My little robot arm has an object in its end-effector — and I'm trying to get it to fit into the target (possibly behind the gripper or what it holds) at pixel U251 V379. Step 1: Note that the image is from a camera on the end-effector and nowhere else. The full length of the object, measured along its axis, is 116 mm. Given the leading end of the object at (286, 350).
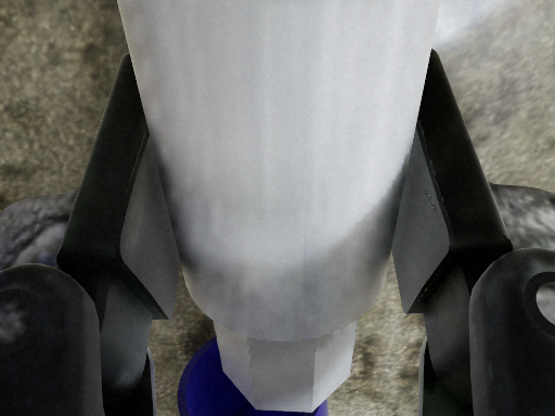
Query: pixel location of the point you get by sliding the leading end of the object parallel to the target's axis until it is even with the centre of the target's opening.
(289, 371)
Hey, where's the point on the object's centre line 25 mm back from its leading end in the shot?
(285, 278)
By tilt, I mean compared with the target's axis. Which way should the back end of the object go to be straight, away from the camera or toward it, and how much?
Away from the camera, 8 degrees.
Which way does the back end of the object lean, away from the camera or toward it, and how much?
Toward the camera, 8 degrees.
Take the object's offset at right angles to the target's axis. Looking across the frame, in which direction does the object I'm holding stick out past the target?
To the right.
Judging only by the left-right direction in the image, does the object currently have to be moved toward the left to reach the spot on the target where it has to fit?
Yes
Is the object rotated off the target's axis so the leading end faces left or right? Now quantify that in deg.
4° left
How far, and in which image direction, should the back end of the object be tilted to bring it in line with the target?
4° to the left
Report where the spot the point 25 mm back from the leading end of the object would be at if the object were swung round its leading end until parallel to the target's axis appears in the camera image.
(274, 268)
